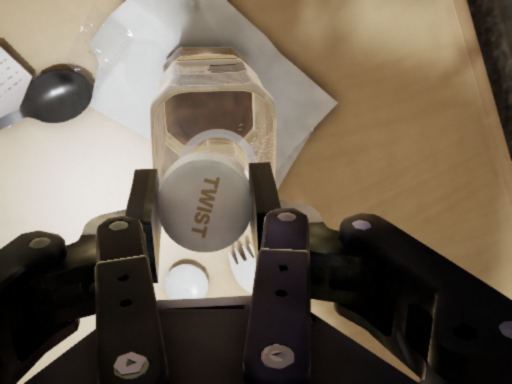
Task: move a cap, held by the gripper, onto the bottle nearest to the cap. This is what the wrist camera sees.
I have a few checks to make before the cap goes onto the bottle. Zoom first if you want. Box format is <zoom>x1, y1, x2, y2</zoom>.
<zoom>130, 90, 300, 260</zoom>
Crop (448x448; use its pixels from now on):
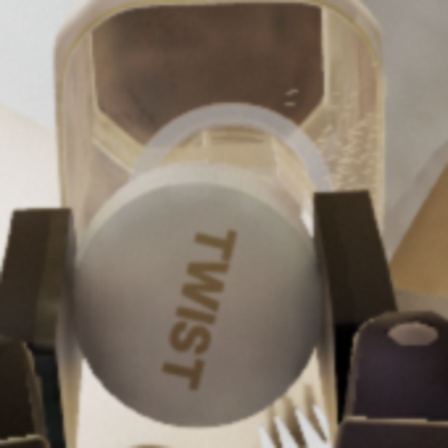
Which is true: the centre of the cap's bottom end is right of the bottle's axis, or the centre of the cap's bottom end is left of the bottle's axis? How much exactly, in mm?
left, 5.9 mm
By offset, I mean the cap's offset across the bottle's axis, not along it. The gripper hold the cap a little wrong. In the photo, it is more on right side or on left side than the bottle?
Left side
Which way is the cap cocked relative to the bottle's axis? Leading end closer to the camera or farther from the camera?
farther
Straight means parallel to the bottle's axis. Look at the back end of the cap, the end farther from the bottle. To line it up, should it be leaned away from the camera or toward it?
Away
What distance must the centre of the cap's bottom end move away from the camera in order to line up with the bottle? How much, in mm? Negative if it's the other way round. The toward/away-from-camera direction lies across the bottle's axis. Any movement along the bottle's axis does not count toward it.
+2.9
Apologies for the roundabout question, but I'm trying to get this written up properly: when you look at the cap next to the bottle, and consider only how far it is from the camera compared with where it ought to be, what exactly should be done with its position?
Move it farther from the camera
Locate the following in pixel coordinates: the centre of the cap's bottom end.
(197, 283)
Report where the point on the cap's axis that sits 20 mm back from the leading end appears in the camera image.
(196, 303)
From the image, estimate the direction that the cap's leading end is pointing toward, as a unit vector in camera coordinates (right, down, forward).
[-0.09, -0.11, 0.99]
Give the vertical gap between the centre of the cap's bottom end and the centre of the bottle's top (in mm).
20.9 mm
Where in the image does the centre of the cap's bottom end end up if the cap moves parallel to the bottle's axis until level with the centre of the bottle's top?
(194, 232)
